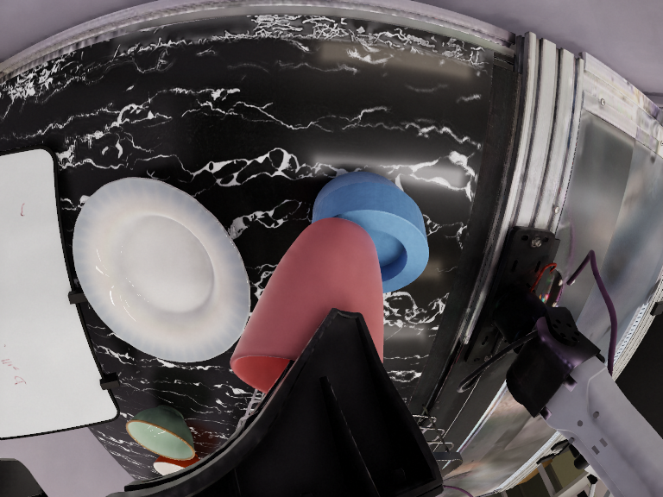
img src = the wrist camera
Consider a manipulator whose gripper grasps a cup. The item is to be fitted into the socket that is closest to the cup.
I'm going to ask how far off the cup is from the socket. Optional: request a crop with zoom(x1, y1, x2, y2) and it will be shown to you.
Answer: zoom(220, 130, 430, 340)
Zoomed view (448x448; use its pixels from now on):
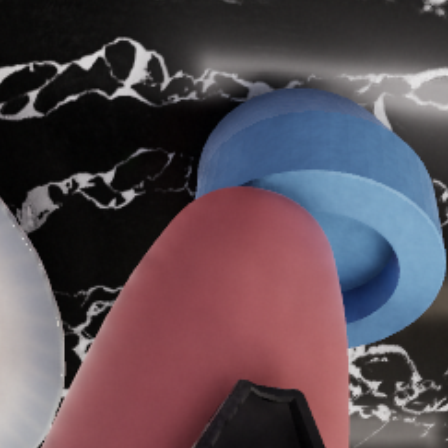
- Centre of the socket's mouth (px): [313, 275]
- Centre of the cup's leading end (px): [252, 243]
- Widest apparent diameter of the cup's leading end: 150 px
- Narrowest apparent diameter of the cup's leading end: 107 px
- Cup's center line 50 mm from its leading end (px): [223, 364]
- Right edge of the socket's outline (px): [398, 281]
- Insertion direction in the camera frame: [0.10, -0.72, 0.69]
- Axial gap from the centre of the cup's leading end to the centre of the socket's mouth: 1.9 mm
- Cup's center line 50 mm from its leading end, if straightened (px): [237, 367]
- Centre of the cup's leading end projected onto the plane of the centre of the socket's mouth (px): [253, 239]
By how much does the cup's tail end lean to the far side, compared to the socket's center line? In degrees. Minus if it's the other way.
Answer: -1
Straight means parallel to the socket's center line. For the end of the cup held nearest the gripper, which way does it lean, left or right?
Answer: left
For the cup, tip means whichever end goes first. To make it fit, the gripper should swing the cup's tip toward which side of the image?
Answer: Left
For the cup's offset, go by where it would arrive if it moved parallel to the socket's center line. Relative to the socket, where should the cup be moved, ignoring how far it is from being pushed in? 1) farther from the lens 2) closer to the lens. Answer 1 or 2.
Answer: 1
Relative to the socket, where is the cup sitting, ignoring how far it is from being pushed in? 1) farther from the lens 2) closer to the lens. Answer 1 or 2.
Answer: 2
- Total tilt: 5°
